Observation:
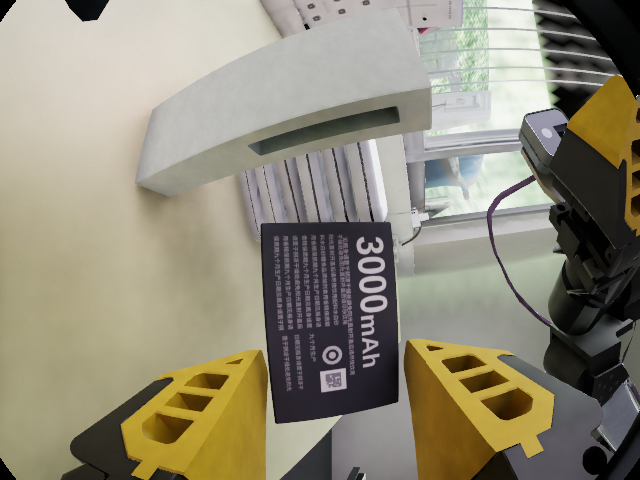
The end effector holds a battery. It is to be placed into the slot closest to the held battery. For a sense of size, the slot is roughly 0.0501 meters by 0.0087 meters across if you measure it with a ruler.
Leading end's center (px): (327, 223)
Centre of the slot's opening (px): (320, 131)
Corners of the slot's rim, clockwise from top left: (246, 145), (397, 105), (400, 122), (260, 156)
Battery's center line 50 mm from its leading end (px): (336, 362)
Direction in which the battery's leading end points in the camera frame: [-0.06, -0.99, 0.14]
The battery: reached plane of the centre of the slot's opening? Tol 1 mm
No
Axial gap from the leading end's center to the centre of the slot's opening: 25 mm
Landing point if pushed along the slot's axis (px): (323, 161)
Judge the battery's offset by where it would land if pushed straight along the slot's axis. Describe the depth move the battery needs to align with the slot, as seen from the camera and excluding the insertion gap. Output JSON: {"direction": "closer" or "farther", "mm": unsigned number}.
{"direction": "closer", "mm": 21}
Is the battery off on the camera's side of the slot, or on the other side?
the other side
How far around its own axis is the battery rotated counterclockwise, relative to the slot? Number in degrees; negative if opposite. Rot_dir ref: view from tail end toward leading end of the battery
-33
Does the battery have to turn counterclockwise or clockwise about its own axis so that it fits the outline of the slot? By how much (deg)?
Counterclockwise, 33°
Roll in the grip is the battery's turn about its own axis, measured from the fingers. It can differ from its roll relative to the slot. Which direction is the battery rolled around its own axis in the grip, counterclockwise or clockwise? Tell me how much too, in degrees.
Clockwise, 15°
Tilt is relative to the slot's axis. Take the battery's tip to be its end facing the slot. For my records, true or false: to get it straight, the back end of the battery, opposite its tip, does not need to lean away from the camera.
True
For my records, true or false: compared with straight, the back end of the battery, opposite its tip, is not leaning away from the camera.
False
